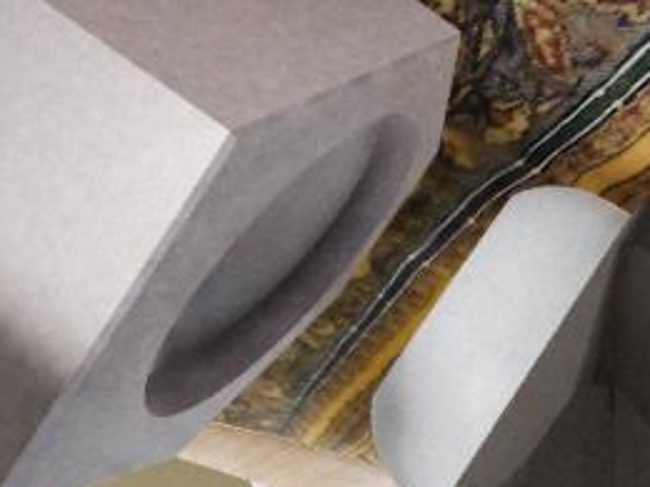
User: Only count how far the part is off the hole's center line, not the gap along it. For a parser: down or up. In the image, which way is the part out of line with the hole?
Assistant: up

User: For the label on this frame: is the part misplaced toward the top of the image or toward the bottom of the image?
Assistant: Top

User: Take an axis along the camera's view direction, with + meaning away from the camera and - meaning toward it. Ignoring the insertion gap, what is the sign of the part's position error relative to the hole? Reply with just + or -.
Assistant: +

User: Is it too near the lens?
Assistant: No

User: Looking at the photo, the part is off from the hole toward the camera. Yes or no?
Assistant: No
